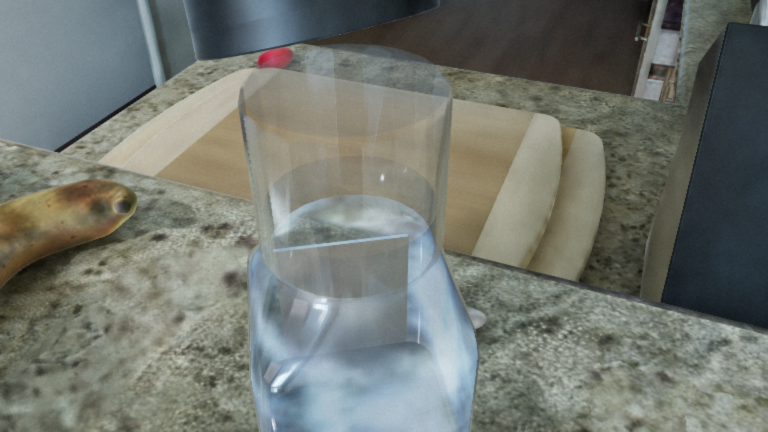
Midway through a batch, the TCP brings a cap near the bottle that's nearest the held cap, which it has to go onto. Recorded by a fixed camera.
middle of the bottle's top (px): (345, 84)
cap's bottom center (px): (318, 32)
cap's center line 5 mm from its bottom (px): (312, 5)
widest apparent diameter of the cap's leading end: 250 px
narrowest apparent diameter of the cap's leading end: 13 px
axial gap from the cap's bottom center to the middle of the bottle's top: 12 mm
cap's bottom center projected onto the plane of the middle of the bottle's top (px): (322, 87)

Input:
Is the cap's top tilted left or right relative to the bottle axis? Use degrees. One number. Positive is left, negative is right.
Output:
10

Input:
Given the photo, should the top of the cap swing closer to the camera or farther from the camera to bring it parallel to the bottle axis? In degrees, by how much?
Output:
closer, 18 deg

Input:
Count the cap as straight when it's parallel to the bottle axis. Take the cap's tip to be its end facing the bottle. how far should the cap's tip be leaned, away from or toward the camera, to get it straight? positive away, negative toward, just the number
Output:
+18°

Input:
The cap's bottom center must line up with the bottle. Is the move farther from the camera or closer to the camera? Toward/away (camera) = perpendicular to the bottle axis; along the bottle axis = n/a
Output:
farther

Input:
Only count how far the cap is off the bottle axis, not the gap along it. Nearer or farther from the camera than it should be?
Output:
nearer
